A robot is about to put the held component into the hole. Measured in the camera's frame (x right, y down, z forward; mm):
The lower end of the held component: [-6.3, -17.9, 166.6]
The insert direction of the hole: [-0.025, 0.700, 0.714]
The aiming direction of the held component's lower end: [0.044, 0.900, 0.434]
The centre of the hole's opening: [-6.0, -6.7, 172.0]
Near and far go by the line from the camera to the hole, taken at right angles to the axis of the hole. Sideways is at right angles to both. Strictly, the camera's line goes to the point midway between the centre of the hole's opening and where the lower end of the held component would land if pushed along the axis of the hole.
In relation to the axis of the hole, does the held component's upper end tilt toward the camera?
no
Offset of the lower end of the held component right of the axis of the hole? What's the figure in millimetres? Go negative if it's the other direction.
-0.5
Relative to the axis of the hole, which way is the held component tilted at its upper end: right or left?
left
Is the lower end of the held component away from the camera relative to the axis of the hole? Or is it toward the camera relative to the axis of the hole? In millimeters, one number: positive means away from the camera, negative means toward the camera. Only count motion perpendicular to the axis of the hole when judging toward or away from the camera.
+4.3
